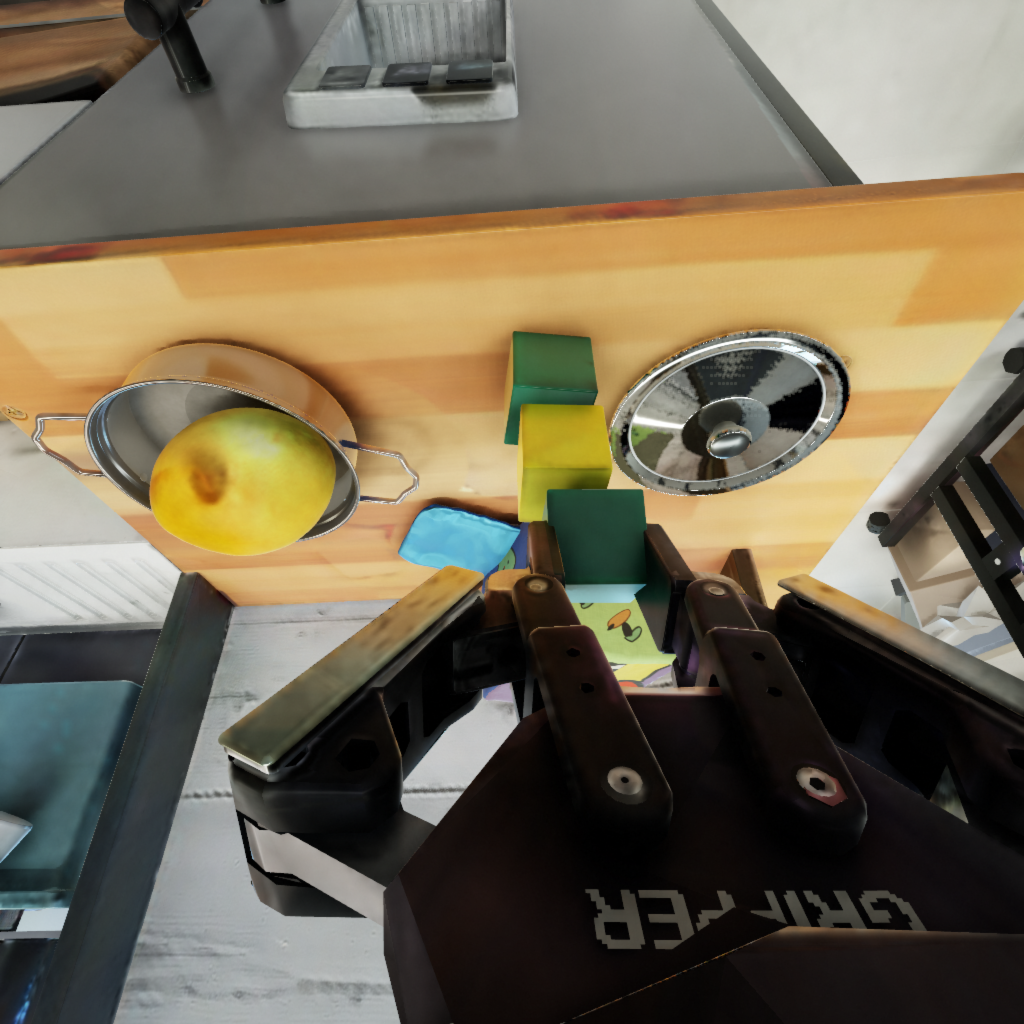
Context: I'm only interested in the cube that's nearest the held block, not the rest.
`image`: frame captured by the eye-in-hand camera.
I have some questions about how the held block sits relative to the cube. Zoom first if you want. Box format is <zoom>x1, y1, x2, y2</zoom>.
<zoom>440, 380, 720, 660</zoom>
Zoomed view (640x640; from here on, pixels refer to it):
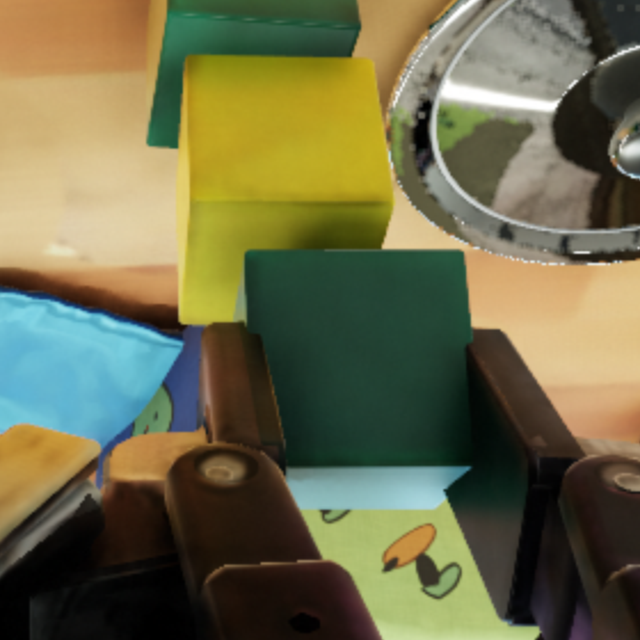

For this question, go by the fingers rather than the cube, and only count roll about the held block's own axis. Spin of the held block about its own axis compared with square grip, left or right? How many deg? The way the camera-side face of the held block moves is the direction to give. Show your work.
Across its leading end, its midline runs from (237, 287) to (441, 286)
Square in the fingers, that would run from (237, 285) to (441, 287)
So it's rolled about 2° left
Answer: 2° left

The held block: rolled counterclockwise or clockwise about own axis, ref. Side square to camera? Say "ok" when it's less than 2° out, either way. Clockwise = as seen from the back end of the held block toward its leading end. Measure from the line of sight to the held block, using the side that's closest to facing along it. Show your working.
Across its leading end, its midline runs from (237, 287) to (441, 286)
Square to the camera, that would run from (237, 292) to (444, 280)
So it's rolled about 9° clockwise
Answer: clockwise

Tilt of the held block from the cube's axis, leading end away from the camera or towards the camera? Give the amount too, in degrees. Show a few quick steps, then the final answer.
Leading end at (339, 286)
20 mm back along its center line: (347, 424)
If it were straight, that would be at (353, 408)
The difference has a component of 19.4 px away from the camera
At about 3.71 px/mm, that's 19.4 / 3.71 = 5.2 mm
Its back end leans asin(5.2 / 20) = 15° that way, so its leading end points towards the camera
Answer: 15° towards

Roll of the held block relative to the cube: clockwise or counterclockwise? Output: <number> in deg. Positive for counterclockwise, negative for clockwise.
3

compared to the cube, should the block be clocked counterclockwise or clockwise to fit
clockwise

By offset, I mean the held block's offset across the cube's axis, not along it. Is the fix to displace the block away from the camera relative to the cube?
Yes

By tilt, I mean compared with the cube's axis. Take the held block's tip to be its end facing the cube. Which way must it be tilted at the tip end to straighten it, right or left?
left

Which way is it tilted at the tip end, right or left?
right
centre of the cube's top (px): (281, 269)
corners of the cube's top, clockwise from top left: (192, 197), (399, 203), (358, 331), (177, 327)
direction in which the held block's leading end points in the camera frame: [0.00, -0.94, 0.34]
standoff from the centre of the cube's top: 6.3 mm
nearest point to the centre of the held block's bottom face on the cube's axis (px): (284, 304)
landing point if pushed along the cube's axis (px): (335, 251)
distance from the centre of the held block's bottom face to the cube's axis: 8.6 mm
